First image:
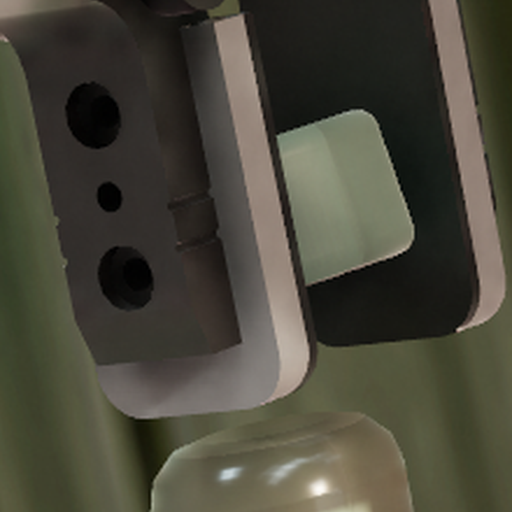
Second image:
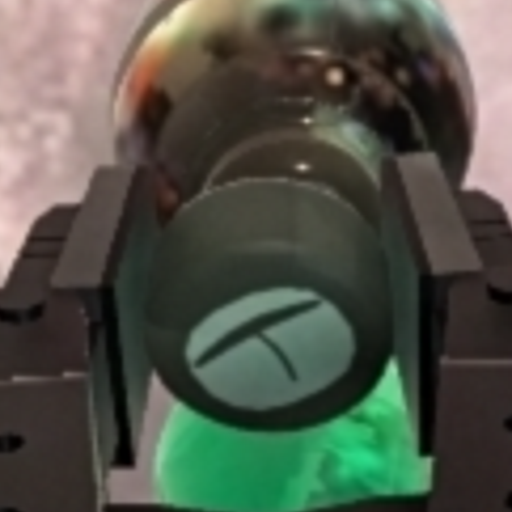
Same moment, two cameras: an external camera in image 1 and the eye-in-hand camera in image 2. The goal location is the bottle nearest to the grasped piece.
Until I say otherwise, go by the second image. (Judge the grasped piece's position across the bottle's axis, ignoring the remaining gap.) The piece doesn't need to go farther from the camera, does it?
Yes, it does.
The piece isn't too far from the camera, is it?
No, it isn't.
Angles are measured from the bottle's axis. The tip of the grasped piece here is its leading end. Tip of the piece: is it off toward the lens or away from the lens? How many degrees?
Toward the lens, 9°
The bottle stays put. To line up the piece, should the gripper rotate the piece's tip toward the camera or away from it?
Rotate the tip 9° away from the camera.
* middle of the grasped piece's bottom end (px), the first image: (280, 295)
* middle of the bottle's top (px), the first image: (265, 427)
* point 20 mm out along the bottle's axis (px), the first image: (225, 233)
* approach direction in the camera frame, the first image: [0.21, 0.98, 0.07]
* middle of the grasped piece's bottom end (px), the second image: (269, 272)
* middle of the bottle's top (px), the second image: (292, 247)
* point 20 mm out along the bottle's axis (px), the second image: (295, 320)
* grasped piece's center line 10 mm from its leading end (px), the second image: (271, 321)
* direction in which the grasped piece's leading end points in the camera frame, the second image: [-0.06, -0.38, 0.92]
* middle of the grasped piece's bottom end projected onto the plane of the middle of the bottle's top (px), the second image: (269, 228)
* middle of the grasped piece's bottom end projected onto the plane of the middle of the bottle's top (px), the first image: (306, 418)
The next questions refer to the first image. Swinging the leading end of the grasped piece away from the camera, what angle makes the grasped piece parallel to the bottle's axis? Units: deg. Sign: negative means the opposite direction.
5
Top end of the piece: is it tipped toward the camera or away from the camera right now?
away
